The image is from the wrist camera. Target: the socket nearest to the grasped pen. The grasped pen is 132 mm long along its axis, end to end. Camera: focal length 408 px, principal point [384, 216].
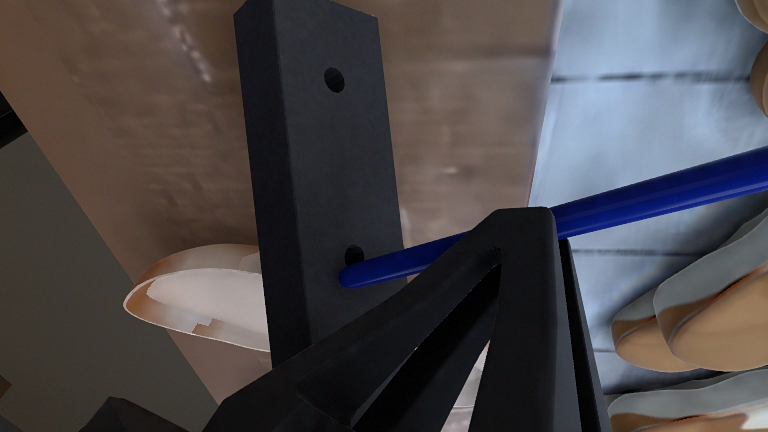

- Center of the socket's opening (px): [354, 257]
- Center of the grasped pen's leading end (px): [344, 278]
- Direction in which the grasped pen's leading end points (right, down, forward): [-0.79, 0.28, 0.55]
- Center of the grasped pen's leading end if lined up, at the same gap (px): [360, 257]
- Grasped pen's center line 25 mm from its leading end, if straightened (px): [400, 280]
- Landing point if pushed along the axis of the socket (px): [338, 278]
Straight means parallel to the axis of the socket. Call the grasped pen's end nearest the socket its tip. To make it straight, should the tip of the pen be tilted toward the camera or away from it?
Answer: The tip should be tilted 10° away from the camera.
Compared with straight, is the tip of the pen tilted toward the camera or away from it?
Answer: The tip is tilted 10° toward the camera.
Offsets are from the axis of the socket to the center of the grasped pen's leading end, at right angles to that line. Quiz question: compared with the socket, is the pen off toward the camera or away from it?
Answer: Toward it
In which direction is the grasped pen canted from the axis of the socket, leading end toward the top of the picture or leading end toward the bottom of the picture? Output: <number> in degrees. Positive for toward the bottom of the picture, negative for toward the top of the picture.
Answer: 12
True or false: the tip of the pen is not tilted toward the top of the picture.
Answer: True
